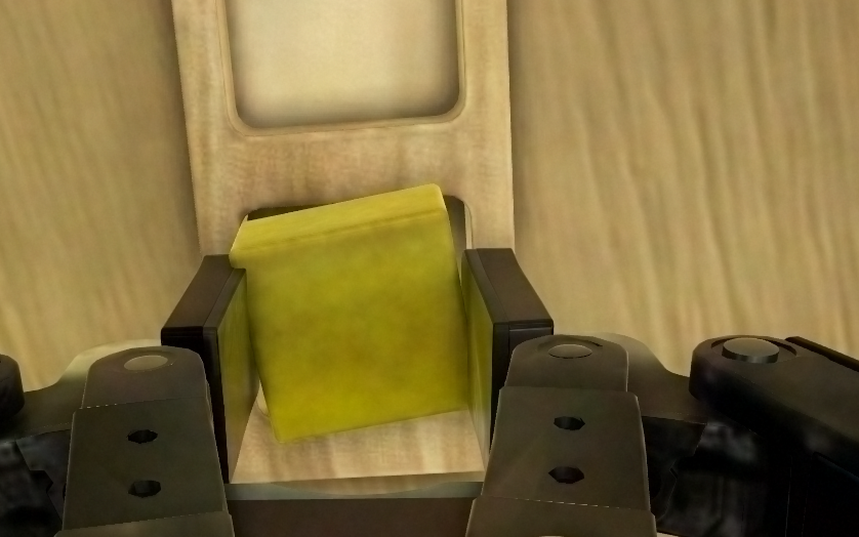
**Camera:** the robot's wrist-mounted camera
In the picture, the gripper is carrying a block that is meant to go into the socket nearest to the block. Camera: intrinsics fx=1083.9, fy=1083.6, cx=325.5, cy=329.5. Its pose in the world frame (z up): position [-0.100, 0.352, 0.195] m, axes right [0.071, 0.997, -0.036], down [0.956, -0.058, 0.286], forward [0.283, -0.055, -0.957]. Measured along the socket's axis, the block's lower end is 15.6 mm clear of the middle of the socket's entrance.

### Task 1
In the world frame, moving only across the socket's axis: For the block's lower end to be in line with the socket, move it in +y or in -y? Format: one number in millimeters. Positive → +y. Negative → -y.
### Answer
0.1
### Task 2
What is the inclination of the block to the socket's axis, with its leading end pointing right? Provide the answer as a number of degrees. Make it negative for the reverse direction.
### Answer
0
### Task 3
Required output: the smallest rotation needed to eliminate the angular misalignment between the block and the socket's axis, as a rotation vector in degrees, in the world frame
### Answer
[0, -4, 0]
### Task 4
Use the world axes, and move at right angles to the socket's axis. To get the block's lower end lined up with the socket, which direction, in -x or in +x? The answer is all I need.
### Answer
+x
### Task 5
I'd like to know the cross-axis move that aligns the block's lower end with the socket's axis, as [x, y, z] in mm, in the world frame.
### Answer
[7.2, 0.1, 0.0]
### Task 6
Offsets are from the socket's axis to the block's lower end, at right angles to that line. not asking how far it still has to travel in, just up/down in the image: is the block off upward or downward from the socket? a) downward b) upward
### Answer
b
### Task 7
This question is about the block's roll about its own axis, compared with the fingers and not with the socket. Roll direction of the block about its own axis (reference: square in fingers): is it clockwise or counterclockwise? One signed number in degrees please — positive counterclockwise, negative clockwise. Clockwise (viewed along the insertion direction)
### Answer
10
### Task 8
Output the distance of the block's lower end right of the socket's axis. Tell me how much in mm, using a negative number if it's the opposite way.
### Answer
-0.6
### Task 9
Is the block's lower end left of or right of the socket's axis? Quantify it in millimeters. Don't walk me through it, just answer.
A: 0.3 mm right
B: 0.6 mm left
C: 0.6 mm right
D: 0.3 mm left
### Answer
B
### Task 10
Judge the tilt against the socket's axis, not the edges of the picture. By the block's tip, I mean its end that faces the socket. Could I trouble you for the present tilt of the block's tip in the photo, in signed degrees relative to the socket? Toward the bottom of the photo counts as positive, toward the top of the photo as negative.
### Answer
-4°
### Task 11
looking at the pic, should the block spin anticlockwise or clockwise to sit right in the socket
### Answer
clockwise
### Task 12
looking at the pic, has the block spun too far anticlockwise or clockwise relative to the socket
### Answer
anticlockwise
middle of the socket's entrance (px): [361, 311]
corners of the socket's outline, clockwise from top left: [237, 208], [473, 193], [480, 409], [257, 421]
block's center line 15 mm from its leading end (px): [357, 326]
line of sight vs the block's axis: 18°
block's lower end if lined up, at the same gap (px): [361, 337]
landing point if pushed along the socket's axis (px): [358, 271]
